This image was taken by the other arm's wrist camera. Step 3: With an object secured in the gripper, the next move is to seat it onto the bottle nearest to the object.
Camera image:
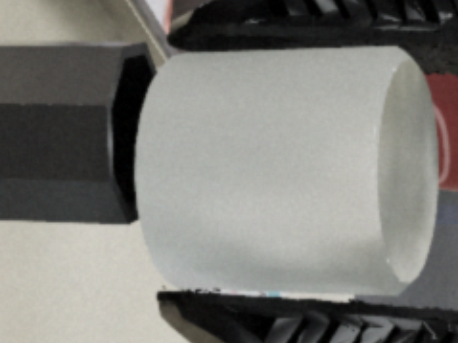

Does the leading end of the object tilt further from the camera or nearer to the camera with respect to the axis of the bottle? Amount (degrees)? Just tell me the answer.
Further, 8 deg

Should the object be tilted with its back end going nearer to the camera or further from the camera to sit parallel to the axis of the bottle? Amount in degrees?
Further, 8 deg

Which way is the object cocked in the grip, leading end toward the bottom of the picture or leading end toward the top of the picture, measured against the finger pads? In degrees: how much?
0 deg

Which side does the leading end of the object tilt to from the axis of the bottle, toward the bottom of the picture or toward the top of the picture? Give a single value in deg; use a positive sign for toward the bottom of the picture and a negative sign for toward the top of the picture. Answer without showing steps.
1

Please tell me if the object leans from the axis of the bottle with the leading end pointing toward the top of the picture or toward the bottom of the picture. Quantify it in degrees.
Down, 1 deg
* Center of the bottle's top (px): [137, 132]
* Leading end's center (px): [188, 172]
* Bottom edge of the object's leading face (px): [188, 289]
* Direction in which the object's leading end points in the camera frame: [-0.93, -0.03, 0.37]
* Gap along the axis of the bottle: 6.2 mm
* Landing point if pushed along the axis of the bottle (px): [136, 170]
